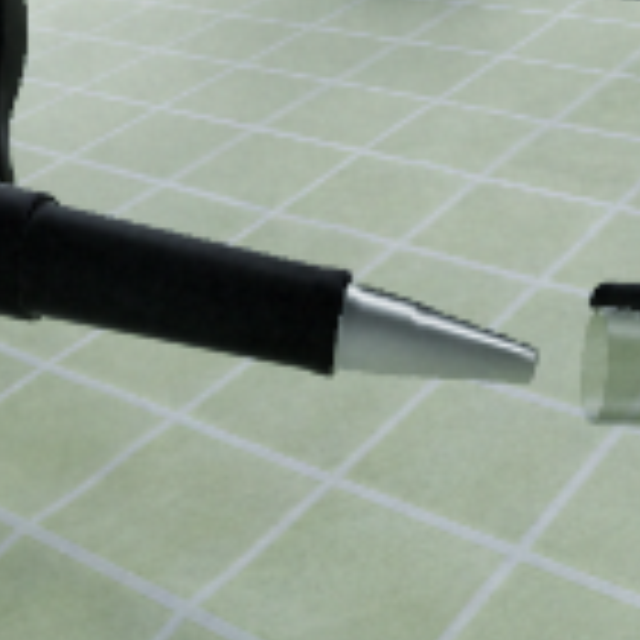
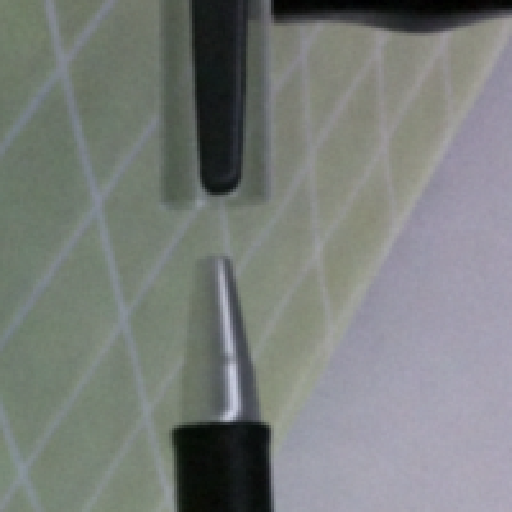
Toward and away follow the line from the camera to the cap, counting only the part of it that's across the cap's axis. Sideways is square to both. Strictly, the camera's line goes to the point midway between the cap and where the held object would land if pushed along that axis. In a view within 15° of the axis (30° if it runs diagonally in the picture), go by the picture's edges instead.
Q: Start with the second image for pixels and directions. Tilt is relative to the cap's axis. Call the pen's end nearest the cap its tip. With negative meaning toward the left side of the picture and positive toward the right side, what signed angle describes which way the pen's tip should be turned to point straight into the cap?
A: +2°
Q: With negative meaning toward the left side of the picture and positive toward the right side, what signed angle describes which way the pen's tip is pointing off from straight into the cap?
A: -2°
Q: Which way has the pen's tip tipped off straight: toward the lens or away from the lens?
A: Away from the lens, by 9°.
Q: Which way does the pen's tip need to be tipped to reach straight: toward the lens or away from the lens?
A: Toward the lens, by 9°.
